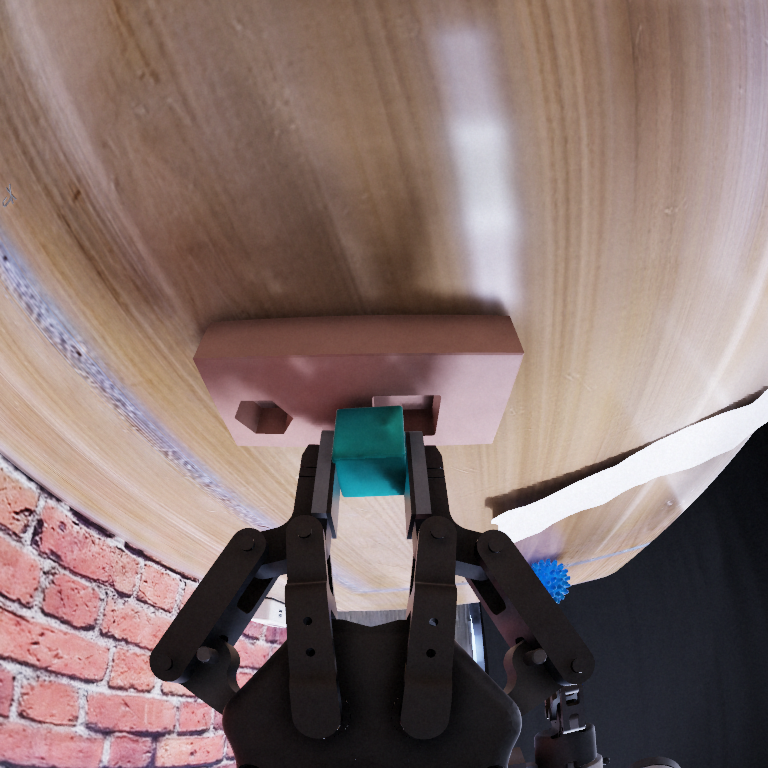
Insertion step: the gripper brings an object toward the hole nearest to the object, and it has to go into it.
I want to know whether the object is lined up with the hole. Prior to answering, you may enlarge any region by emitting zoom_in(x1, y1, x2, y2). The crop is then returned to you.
zoom_in(240, 330, 460, 550)
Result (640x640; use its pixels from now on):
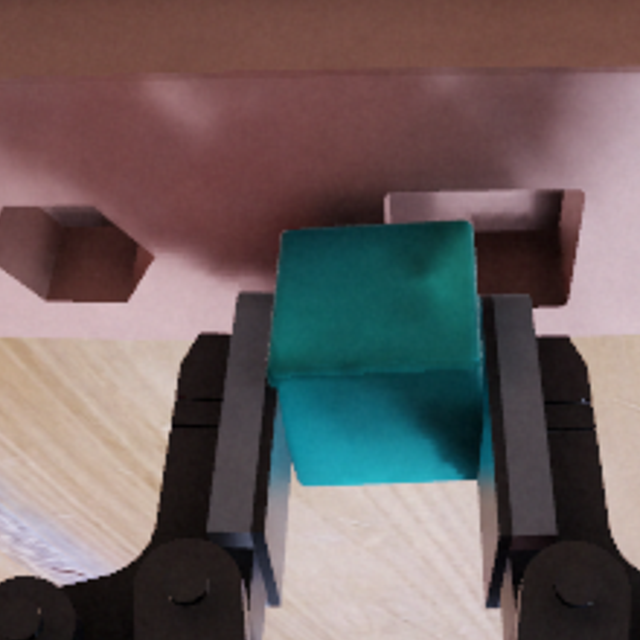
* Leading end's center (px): (384,285)
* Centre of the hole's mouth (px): (482,254)
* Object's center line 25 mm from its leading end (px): (382,429)
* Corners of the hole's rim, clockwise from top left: (383,192), (586,189), (567,307), (390,310)
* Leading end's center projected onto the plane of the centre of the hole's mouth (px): (384,263)
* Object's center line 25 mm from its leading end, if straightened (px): (382,440)
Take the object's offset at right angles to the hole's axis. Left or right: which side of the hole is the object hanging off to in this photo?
left
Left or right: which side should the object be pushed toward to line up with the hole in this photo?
right
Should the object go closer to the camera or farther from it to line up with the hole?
Closer
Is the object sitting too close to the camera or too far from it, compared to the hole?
Too far
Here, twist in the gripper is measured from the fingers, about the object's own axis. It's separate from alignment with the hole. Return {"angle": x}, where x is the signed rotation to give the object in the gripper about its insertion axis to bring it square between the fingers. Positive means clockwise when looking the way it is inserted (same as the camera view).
{"angle": 5}
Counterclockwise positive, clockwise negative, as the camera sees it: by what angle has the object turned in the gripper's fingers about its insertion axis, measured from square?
5°
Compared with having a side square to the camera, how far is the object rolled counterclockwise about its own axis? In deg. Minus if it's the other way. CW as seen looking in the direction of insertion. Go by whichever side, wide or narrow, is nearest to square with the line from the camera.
+6
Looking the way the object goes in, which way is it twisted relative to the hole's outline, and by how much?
Counterclockwise, 3°
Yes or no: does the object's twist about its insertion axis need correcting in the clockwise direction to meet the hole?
Yes
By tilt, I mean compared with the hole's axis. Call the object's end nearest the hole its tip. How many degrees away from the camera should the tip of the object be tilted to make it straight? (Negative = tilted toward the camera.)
-6°
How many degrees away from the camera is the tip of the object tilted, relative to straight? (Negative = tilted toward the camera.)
6°
